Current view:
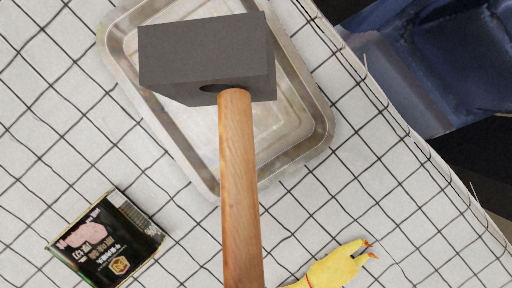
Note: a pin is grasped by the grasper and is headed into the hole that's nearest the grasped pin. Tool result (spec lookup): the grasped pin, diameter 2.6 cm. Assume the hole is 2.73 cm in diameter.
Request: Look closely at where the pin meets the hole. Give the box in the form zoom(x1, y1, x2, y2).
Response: zoom(130, 30, 300, 200)
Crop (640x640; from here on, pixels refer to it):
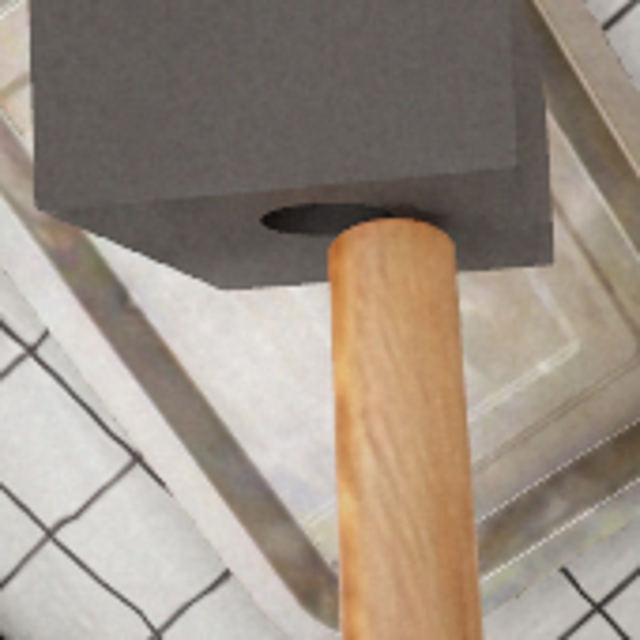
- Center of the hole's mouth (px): (328, 220)
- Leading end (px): (391, 249)
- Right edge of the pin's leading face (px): (454, 248)
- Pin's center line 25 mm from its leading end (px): (397, 360)
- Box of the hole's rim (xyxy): [260, 202, 394, 235]
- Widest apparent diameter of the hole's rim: 134 px
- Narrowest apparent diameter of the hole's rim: 33 px
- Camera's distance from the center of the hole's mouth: 22.7 cm
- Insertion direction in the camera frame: [-0.05, -1.00, 0.05]
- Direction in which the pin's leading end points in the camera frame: [-0.07, -0.93, 0.35]
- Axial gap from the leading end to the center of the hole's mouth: 7 mm
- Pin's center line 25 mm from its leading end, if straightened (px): (397, 370)
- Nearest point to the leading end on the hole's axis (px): (329, 252)

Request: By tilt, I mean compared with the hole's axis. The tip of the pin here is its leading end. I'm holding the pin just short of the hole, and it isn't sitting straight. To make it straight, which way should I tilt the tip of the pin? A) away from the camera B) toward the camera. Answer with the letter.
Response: B

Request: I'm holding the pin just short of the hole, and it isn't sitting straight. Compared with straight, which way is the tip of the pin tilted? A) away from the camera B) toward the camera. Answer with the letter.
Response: A
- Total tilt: 18°
